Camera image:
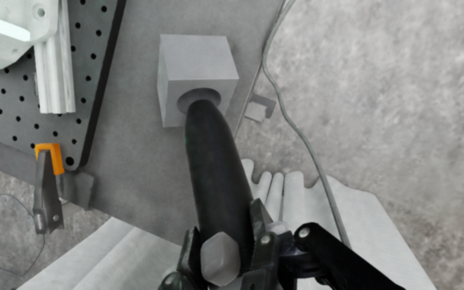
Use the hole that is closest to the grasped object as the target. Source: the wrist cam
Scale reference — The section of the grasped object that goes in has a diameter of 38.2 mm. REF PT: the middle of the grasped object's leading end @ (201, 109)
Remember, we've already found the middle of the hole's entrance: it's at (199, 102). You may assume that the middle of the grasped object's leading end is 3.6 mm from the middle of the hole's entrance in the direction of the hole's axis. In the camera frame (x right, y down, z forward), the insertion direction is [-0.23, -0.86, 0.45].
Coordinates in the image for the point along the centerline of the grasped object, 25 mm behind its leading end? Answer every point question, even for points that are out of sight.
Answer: (206, 129)

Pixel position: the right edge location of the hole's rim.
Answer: (221, 97)

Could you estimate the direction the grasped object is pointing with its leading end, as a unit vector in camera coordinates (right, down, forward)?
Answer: [-0.22, -0.73, 0.64]

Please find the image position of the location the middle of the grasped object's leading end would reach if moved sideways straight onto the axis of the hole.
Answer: (199, 105)

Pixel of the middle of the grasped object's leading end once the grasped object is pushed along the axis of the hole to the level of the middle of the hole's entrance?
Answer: (200, 106)

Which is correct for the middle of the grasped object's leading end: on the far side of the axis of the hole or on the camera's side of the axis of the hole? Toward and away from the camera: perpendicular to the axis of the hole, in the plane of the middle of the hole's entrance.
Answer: far side

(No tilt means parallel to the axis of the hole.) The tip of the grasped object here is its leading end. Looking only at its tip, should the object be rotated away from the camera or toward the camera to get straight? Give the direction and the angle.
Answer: Toward the camera, 14°

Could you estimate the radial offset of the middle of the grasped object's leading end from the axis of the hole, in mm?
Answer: 5.7 mm

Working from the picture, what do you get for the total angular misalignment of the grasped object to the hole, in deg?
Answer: 14 degrees
